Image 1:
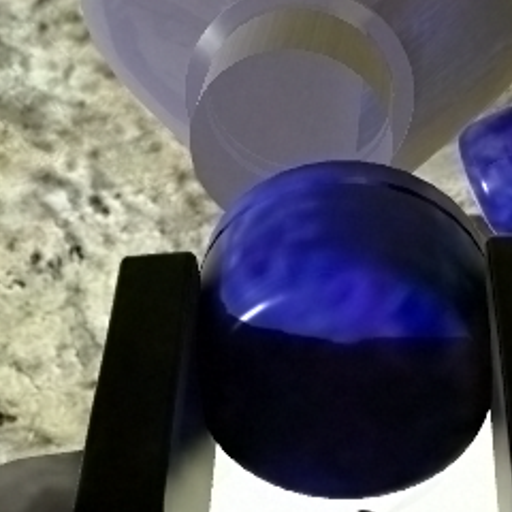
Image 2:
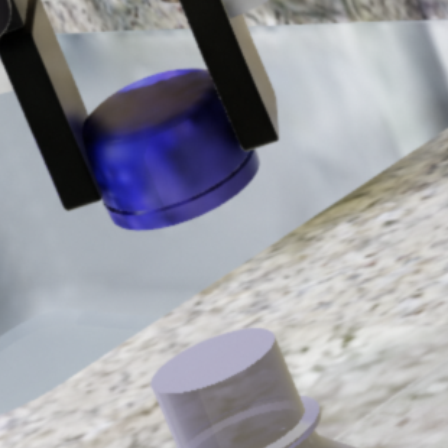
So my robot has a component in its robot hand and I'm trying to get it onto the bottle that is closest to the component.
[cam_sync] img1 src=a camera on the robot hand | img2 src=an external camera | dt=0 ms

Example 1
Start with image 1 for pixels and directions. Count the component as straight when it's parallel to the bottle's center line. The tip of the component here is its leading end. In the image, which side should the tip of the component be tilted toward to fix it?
Right
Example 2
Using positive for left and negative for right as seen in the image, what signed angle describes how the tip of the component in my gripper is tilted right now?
2°
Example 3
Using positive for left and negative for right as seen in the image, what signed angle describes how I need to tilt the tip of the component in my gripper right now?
-2°
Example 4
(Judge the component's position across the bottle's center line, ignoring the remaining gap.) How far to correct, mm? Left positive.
8 mm
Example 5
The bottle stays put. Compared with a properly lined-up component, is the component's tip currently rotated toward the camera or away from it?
The tip is rotated 7° toward the camera.
